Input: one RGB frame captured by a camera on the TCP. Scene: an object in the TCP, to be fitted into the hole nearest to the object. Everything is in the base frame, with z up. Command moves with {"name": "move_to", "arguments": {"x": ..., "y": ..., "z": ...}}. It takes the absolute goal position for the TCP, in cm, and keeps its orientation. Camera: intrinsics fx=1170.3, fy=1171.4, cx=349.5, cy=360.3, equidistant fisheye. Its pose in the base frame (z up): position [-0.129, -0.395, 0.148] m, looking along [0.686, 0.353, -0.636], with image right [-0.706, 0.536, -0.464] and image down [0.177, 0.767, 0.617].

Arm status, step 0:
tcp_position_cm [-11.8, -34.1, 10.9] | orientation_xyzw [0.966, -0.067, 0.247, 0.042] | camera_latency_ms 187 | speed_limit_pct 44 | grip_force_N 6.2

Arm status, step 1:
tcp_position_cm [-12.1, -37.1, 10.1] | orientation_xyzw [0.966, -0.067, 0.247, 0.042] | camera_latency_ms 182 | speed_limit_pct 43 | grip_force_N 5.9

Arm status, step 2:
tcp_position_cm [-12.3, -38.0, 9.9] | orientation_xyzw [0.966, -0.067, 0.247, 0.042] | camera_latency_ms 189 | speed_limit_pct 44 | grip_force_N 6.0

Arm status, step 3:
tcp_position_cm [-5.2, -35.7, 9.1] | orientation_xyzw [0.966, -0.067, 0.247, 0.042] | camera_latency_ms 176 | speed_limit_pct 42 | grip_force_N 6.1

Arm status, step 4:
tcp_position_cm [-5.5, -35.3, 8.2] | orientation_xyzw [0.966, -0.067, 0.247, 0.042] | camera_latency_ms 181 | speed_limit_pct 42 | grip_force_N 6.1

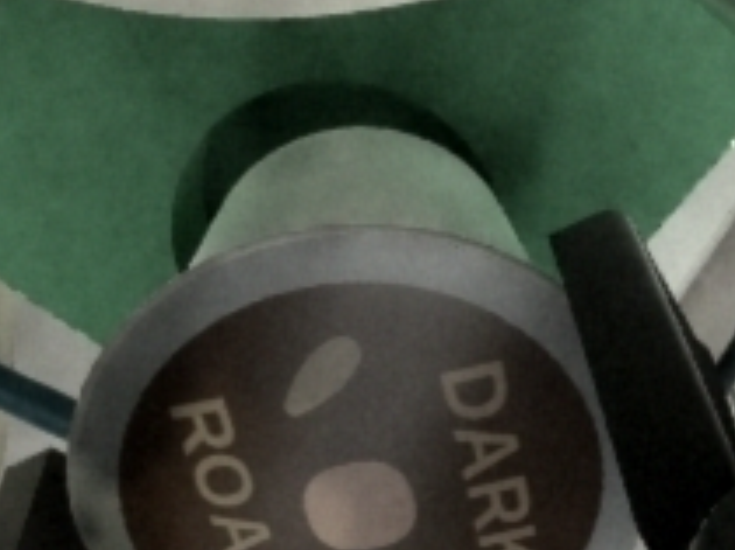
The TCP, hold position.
{"name": "move_to", "arguments": {"x": -5.5, "y": -35.3, "z": 8.2}}

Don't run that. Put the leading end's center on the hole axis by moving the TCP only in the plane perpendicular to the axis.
{"name": "move_to", "arguments": {"x": -5.2, "y": -35.5, "z": 8.4}}

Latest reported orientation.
[0.966, -0.067, 0.247, 0.042]
